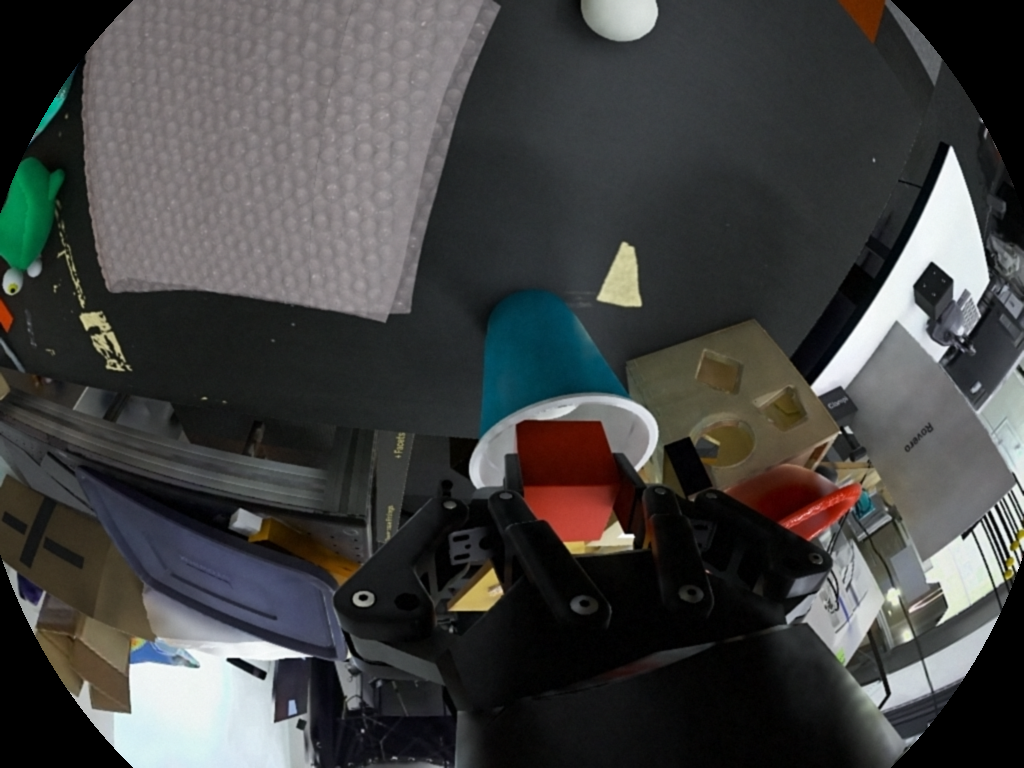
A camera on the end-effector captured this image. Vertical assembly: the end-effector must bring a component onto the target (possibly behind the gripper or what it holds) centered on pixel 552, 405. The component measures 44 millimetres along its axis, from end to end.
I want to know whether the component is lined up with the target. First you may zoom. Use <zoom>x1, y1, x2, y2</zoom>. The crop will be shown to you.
<zoom>470, 360, 660, 550</zoom>
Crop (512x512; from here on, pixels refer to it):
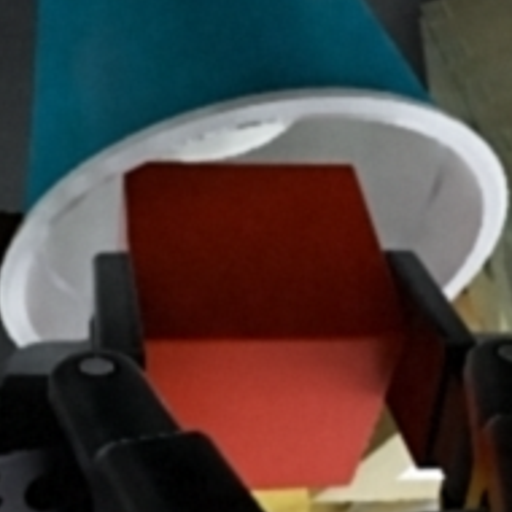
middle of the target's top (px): (223, 123)
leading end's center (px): (226, 246)
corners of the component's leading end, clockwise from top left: (123, 158), (354, 162), (313, 319), (110, 320)
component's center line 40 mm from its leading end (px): (252, 406)
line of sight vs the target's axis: 50 degrees
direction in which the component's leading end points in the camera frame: [-0.03, -0.55, 0.84]
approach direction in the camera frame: [-0.13, -0.70, 0.70]
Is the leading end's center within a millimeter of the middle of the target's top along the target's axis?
no
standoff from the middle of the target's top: 3.14 cm
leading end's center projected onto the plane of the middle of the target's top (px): (198, 129)
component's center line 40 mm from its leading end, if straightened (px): (269, 428)
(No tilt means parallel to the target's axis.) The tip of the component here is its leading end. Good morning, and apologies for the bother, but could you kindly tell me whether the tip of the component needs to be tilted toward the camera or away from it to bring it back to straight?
Toward
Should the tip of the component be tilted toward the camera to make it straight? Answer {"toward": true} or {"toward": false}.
{"toward": true}
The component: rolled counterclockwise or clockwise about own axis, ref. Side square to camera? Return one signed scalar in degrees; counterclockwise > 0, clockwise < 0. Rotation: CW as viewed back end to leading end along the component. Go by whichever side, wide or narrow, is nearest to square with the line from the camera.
-14
